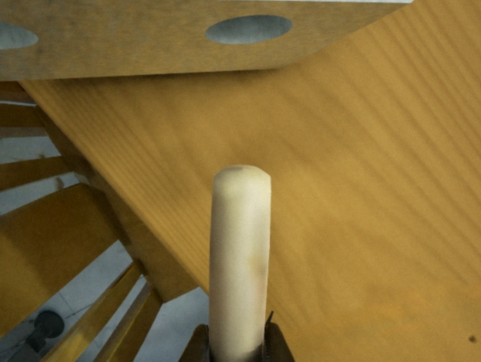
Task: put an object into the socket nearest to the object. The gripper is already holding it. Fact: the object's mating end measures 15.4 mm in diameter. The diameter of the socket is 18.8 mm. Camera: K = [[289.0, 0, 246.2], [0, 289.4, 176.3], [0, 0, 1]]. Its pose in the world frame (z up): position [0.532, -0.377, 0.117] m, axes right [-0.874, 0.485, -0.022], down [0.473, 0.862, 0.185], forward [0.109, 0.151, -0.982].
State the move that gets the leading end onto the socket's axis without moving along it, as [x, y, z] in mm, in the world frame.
[-3.8, 1.7, -0.1]
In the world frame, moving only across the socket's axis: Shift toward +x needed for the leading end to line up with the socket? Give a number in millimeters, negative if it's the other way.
-3.8
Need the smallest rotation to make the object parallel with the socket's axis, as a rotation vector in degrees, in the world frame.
[8, -4, 8]
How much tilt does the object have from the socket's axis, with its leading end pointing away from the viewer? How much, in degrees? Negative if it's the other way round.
-9
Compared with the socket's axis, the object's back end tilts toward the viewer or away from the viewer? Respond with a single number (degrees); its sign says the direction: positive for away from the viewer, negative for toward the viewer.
9
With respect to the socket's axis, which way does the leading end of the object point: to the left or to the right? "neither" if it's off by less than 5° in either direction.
right
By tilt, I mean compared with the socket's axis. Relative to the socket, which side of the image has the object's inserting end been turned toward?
Right
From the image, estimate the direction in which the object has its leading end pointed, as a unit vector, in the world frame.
[-0.52, -0.84, 0.15]
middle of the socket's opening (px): x=248, y=31
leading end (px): x=242, y=169
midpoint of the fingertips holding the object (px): x=237, y=336
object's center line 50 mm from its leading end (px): x=236, y=332
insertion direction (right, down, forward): [-0.09, -0.98, -0.18]
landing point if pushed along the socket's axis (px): x=229, y=33
